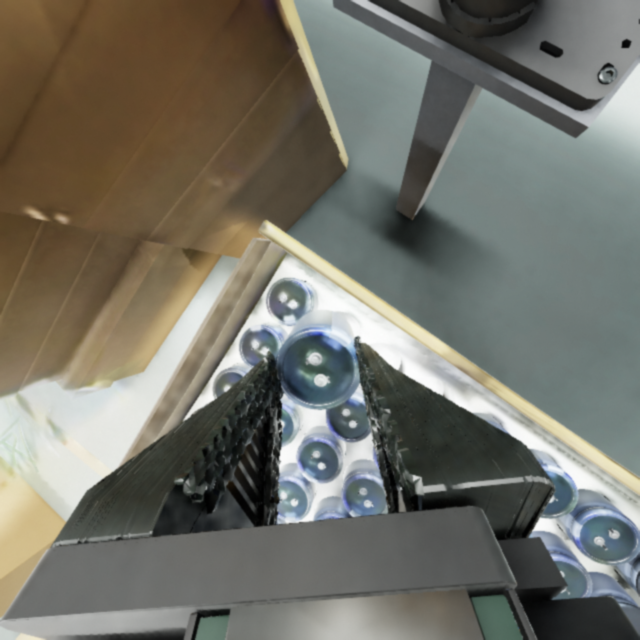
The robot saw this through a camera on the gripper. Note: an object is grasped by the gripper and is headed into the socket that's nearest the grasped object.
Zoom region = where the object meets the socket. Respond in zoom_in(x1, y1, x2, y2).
zoom_in(280, 260, 410, 390)
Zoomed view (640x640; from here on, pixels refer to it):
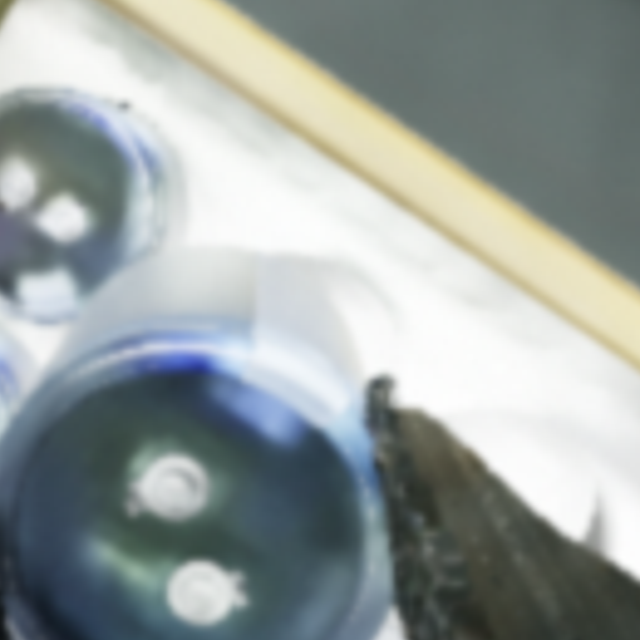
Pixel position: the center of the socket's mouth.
(284, 368)
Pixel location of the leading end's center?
(211, 393)
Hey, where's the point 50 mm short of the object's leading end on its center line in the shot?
(188, 545)
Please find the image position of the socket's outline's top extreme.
(284, 251)
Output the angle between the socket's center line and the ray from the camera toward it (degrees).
9°
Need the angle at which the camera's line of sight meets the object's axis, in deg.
16°
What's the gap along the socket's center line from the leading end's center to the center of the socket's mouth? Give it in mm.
Hard to tell from nearly end-on: roughly 58 to 82 mm. A side view would help.
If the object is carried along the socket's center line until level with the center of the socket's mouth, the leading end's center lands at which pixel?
(275, 348)
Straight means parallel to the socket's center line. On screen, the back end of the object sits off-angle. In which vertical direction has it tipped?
Down
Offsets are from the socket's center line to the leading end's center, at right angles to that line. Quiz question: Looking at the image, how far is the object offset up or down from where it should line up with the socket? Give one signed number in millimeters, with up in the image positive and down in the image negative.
+3.3 mm
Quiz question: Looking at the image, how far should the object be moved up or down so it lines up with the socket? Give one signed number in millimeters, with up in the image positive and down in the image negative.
-3.3 mm
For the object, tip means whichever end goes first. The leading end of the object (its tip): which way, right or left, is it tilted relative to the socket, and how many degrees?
Left, 8°
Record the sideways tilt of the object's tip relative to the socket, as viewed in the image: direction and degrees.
Left, 8°
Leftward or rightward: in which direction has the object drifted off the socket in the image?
Leftward
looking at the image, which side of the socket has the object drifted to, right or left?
left
